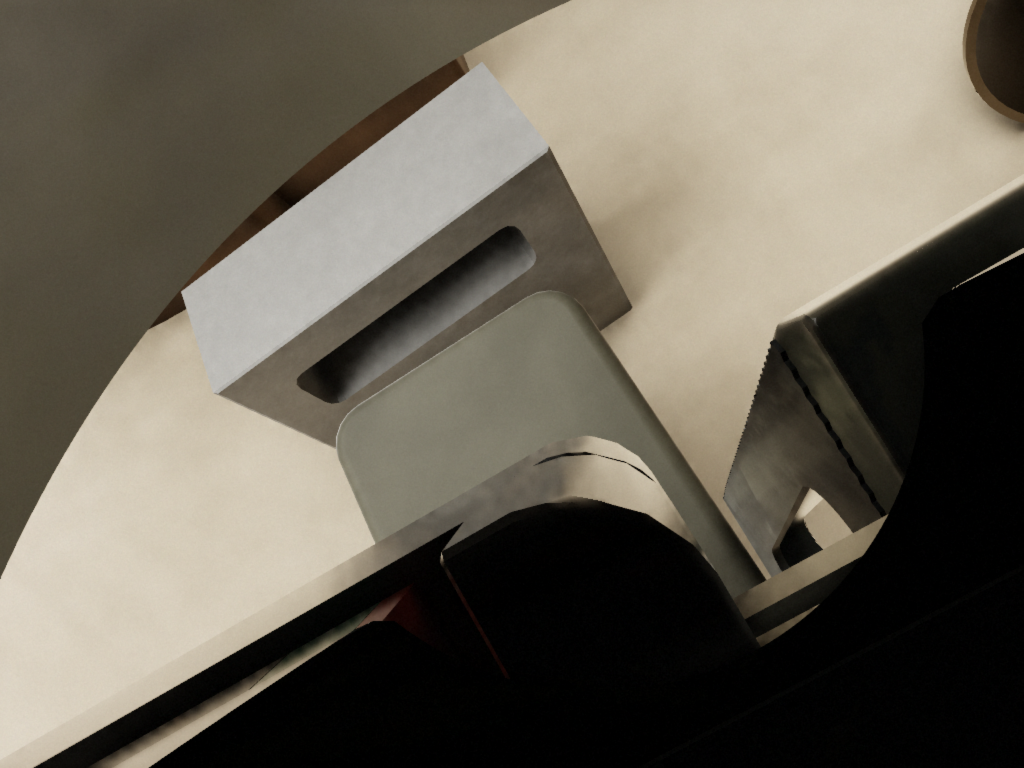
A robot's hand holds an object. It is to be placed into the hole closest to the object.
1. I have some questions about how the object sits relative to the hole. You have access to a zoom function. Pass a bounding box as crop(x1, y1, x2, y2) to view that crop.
crop(120, 70, 650, 600)
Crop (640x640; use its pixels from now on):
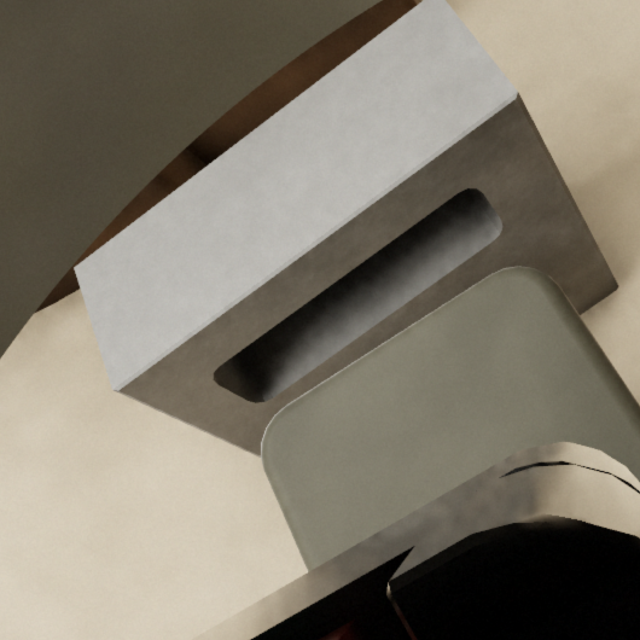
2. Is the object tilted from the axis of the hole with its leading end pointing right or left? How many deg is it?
0°
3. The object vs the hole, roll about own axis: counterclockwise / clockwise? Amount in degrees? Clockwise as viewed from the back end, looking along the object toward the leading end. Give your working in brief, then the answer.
Across its leading end, its midline runs from [276, 426] to [521, 270]
Matched to the hole, that would run from [280, 428] to [519, 266]
So it's rolled about 4° clockwise
Final answer: Clockwise, 4°
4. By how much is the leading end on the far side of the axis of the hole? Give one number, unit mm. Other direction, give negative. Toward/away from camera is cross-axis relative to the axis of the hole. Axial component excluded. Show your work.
Leading end at [397, 349], hole at [359, 302]
Gap along the axis ≈ 17.4 mm
Pushed straight in, it lands at [356, 275]
Its miss has a component of 25.4 px toward the camera
Scale that way ≈ 3.58 px/mm
Offset = 25.4 / 3.58 = 7.1 mm
Final answer: -7.1
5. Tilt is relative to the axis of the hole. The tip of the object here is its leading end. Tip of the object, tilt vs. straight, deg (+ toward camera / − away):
5°
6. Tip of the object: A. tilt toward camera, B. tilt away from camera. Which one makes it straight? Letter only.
B
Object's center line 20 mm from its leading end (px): [453, 451]
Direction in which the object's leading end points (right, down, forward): [-0.46, -0.79, 0.41]
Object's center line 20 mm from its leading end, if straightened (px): [450, 447]
